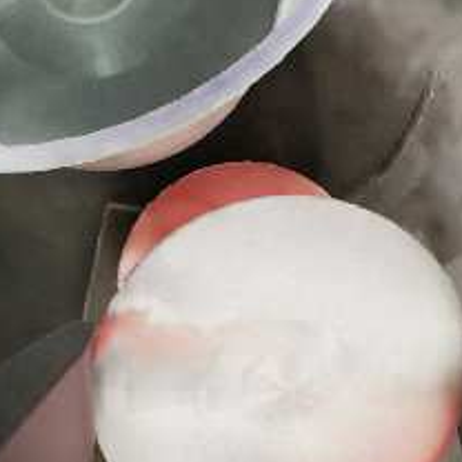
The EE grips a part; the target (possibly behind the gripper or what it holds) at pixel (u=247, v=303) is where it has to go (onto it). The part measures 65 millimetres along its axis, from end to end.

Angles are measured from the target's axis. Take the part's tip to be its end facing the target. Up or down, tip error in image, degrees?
Up 5°
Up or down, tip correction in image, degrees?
Down 5°
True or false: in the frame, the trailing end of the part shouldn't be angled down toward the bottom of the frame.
True
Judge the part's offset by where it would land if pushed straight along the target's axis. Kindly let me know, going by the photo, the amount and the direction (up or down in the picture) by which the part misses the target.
Up, 6.3 mm
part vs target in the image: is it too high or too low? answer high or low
high
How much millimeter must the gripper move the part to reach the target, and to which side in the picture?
2.4 mm to the right
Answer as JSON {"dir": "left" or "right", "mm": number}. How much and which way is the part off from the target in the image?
{"dir": "left", "mm": 2.4}
